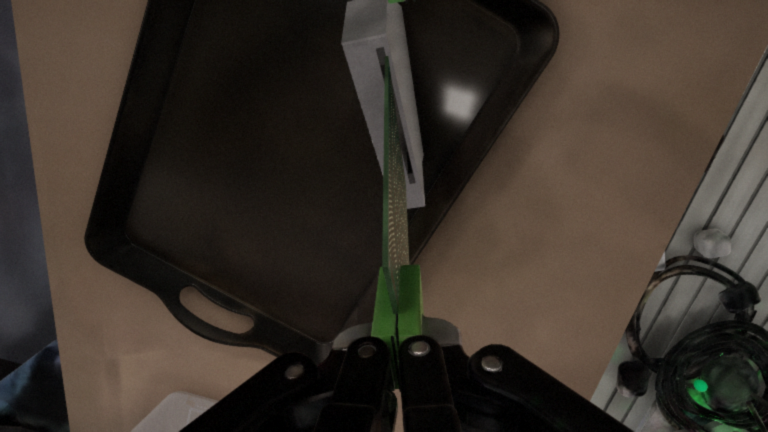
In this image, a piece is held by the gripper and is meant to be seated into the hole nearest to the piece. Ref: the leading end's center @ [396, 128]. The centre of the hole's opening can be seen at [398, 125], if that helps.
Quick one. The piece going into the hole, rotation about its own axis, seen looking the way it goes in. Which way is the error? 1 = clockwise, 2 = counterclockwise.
1
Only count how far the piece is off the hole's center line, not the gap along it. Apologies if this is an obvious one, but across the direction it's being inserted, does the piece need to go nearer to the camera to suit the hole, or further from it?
further
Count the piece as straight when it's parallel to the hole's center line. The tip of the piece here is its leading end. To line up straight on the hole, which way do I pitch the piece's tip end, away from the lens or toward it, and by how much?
Toward the lens, 4°
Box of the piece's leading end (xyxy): [384, 55, 405, 184]
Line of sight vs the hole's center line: 38°
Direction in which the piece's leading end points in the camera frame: [0.01, -0.72, 0.69]
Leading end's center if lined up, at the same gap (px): [399, 155]
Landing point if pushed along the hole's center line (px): [396, 98]
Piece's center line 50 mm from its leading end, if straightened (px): [398, 198]
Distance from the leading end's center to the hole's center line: 19.4 mm
